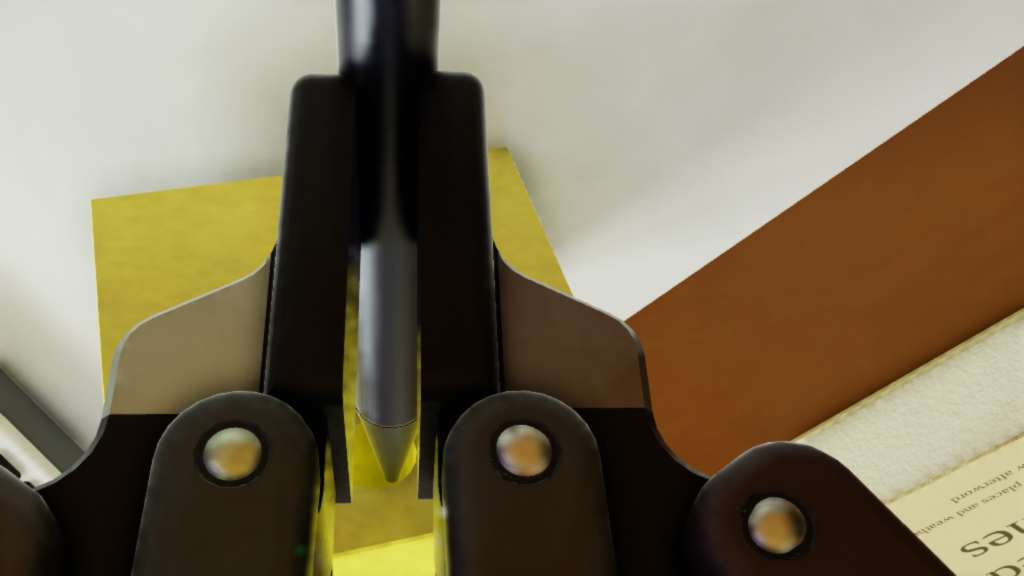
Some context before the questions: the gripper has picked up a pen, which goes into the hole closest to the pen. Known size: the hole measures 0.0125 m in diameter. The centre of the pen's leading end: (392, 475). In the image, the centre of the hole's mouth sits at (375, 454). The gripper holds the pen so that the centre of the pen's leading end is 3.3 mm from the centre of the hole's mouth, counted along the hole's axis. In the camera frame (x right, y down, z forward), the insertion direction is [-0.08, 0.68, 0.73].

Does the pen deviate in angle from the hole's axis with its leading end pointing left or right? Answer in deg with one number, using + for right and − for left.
1
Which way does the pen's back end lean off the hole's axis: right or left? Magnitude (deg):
left, 1°
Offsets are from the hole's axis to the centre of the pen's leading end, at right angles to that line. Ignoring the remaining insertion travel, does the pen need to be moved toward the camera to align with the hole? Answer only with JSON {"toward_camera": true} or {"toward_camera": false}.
{"toward_camera": false}
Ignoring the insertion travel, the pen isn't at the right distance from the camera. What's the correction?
Move it farther from the camera.
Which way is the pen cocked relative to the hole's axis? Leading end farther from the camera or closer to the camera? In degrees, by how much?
farther, 1°
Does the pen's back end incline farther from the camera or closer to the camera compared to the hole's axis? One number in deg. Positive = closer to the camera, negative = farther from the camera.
1
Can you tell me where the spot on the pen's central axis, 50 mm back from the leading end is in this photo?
(390, 235)
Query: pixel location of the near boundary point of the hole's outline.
(375, 489)
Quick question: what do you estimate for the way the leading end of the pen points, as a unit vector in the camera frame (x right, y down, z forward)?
[-0.07, 0.68, 0.73]
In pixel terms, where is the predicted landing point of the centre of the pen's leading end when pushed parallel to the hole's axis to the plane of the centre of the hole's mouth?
(391, 487)
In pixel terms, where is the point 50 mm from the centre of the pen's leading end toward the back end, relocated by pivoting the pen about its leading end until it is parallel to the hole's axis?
(394, 232)
